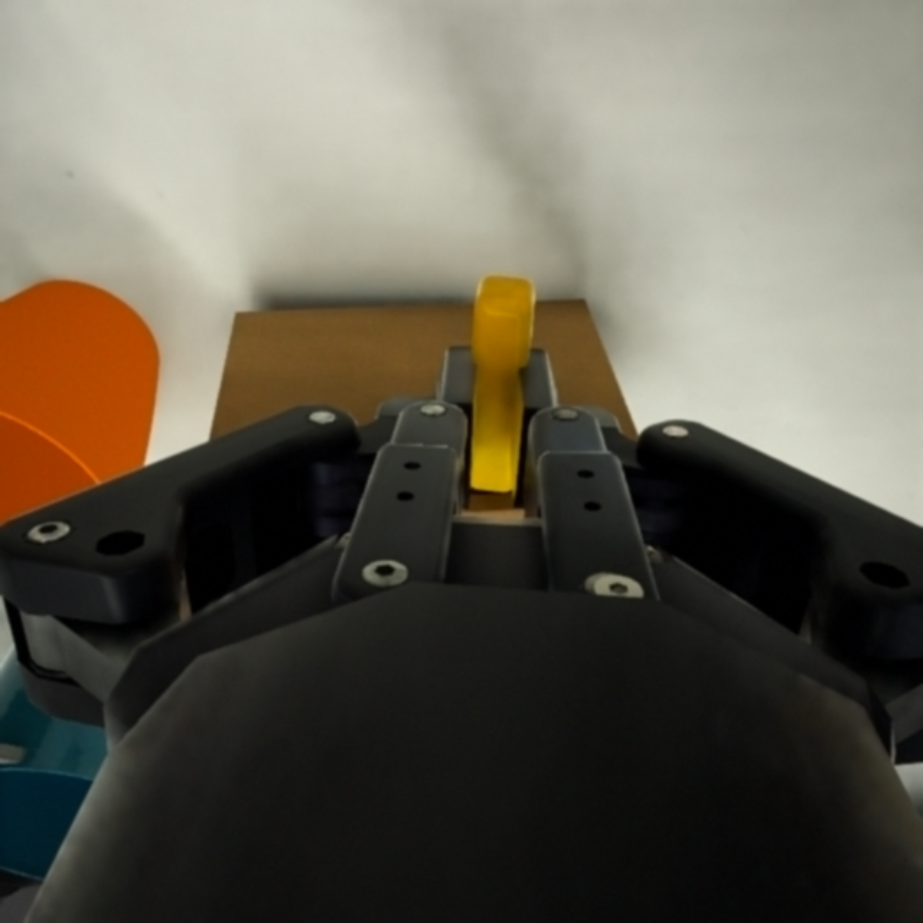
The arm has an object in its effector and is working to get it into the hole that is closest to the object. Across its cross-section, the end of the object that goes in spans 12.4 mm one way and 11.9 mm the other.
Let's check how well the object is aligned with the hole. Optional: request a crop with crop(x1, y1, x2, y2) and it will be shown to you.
crop(330, 320, 620, 610)
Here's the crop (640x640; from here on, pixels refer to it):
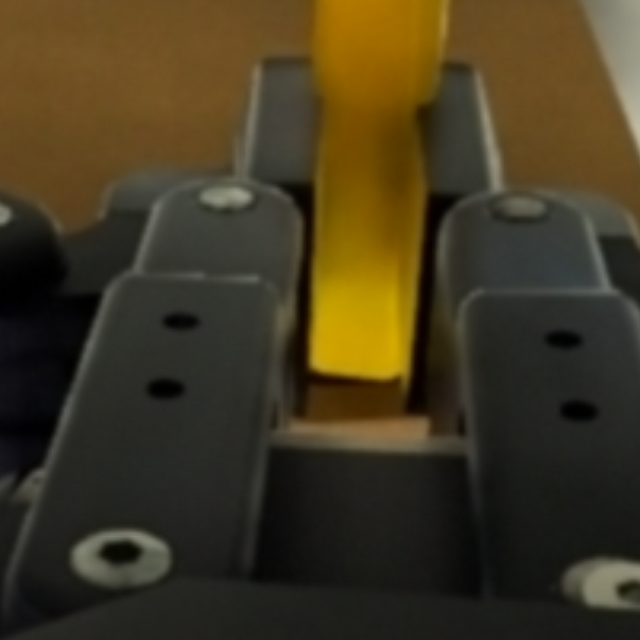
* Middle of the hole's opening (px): x=353, y=342
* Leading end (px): x=357, y=350
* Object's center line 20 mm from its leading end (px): x=367, y=210
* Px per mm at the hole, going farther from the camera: 6.0
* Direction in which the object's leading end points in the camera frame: [-0.02, 0.73, 0.68]
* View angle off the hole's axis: 47.6°
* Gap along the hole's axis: 1.5 mm
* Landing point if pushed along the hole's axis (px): x=357, y=360

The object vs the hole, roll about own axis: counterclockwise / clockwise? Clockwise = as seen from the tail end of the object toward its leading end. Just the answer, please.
Clockwise

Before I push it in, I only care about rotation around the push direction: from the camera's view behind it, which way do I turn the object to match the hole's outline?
Counterclockwise

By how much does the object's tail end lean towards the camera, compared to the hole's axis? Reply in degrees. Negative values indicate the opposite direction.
1.4

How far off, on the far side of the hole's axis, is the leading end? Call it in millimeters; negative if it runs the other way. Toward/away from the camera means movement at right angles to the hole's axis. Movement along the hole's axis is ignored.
-2.9

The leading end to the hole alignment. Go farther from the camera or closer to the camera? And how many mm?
2.9 mm farther
